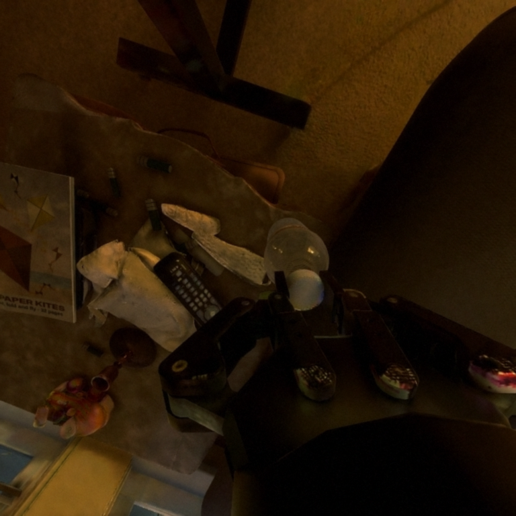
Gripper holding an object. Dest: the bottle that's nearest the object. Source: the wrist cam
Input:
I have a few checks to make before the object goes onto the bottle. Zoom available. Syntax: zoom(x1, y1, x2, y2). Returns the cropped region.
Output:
zoom(260, 230, 360, 330)
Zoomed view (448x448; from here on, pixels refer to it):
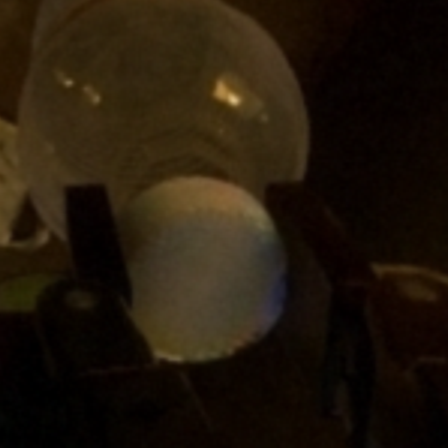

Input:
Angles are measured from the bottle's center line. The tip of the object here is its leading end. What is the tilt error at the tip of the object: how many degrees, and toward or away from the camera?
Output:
9° toward the camera

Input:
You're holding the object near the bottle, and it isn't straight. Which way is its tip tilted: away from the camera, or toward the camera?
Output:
toward
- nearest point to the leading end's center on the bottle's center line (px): x=198, y=248

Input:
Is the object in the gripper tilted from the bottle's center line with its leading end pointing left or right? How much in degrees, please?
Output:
1° left
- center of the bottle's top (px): x=184, y=206
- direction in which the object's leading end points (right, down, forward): [0.00, -0.40, 0.92]

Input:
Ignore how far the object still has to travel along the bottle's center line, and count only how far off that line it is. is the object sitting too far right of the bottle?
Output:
no
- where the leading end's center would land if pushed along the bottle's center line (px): x=175, y=213
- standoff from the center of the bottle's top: 0.0200 m
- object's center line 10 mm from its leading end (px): x=199, y=288
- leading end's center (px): x=188, y=255
